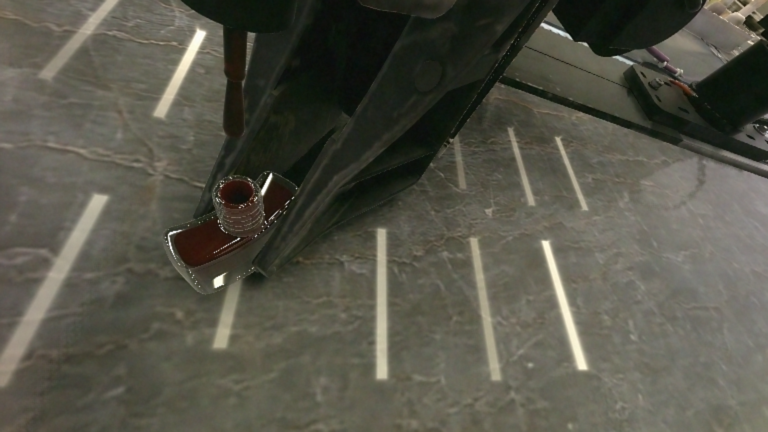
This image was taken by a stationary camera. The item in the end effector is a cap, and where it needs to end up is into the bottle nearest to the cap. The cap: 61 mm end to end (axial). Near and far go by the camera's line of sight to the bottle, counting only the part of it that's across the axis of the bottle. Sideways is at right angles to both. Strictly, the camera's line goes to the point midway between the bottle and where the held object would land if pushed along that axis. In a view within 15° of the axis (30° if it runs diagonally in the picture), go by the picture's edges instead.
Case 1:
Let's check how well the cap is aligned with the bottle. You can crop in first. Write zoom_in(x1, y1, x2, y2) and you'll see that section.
zoom_in(90, 0, 350, 260)
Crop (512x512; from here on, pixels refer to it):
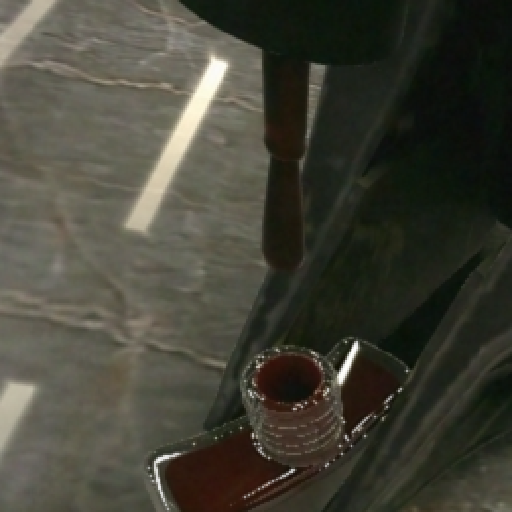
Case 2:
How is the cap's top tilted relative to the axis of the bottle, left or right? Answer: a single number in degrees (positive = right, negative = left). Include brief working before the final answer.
Leading end at (283, 261)
20 mm back along its center line: (285, 67)
If it were straight, that would be at (249, 66)
The difference has a component of 36.8 px right
At about 15.49 px/mm, that's 36.8 / 15.49 = 2.4 mm
Its top leans asin(2.4 / 20) = 7° that way, so its leading end points left
Answer: +7
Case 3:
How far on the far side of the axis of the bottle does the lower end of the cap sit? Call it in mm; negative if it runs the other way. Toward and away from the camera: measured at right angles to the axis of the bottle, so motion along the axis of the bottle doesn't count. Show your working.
Leading end at (283, 261), bottle at (289, 378)
Gap along the axis ≈ 21.0 mm
Pushed straight in, it lands at (302, 373)
Its miss has a component of 3.6 px away from the camera
Scale that way ≈ 6.53 px/mm
Offset = 3.6 / 6.53 = 0.6 mm
Answer: +0.6
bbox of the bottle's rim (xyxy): [257, 354, 320, 402]
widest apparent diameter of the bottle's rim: 63 px
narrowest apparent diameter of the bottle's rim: 48 px
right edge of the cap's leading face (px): (304, 262)
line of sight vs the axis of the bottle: 32°
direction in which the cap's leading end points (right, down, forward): [-0.41, 0.50, 0.76]
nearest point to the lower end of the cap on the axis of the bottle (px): (265, 266)
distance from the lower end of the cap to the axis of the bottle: 1.7 mm
